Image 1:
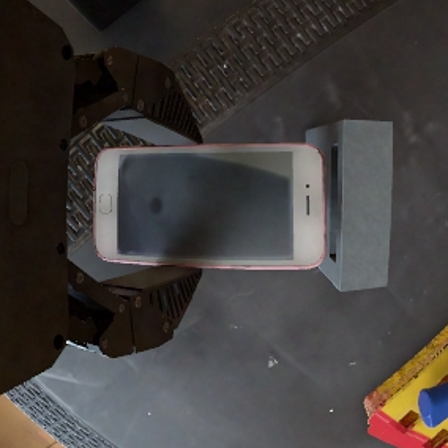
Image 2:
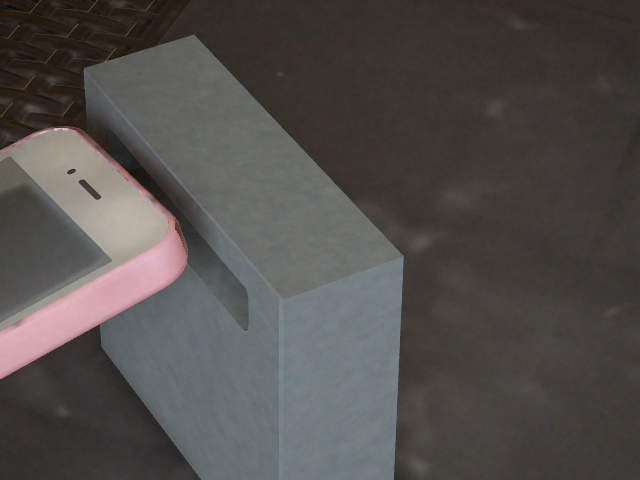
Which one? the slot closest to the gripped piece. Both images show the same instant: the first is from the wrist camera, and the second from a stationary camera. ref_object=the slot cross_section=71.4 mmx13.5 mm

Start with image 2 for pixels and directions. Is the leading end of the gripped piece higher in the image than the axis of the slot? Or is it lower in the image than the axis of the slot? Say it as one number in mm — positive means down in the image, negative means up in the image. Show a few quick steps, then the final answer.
Leading end at (134, 186), slot at (175, 227)
Gap along the axis ≈ 9.5 mm
Pushed straight in, it lands at (171, 174)
Its miss has a component of 51.7 px up in the image
Scale that way ≈ 4.3 px/mm
Offset = 51.7 / 4.3 = 12.0 mm
Answer: -12.0
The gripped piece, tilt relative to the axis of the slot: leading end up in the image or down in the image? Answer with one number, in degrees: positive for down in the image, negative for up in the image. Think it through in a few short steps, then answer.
Leading end at (134, 186)
30 mm back along its center line: (20, 248)
If it were straight, that would be at (14, 226)
The difference has a component of 22.7 px down in the image
At about 4.45 px/mm, that's 22.7 / 4.45 = 5.1 mm
Its tail end leans asin(5.1 / 30) = 10° that way, so its leading end points up in the image
Answer: -10
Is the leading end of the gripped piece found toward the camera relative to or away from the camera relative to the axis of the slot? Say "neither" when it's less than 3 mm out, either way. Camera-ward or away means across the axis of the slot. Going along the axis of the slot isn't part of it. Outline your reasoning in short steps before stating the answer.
Image 2: leading end at (134, 186), slot at (175, 227)
Image 1: leading end at (325, 205), slot at (333, 203)
Let g be the gap along the axis, d the offset away from image 2's camera, and s the offset downward in image 2
s ≈ -12.0 mm
In image 2 it looks 5.9 mm out along the axis: 0.94 g + 0.34 d = 5.9
In image 1 it looks 0.8 mm across the axis (down is positive): -0.84 d + 0.54 s = 0.8
Solving: g = 9.4 mm, d = -8.7 mm
Answer: Toward
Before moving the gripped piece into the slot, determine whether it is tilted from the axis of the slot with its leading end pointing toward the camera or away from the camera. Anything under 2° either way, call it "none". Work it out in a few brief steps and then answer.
If it were straight, the gripped piece would be seen about 71° from end-on
It's seen about 78° from end-on
Its tail end leans 78 - 71 = 7° away from the camera, so its leading end points toward the camera
Answer: Toward
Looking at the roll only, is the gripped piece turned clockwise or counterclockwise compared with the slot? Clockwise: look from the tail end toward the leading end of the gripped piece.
Counterclockwise
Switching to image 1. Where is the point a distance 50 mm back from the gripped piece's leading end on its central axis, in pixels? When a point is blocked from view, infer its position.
(235, 206)
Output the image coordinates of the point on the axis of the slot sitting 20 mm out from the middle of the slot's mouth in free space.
(301, 204)
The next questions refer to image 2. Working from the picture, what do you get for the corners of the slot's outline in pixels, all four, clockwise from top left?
(107, 125), (248, 291), (248, 336), (110, 169)
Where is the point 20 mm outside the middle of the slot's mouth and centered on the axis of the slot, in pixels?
(98, 253)
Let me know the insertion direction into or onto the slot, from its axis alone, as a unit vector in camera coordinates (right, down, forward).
[0.87, -0.31, 0.39]
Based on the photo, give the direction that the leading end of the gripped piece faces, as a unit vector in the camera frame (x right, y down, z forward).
[0.84, -0.47, 0.27]
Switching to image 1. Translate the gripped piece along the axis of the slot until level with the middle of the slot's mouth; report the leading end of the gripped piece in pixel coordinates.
(341, 205)
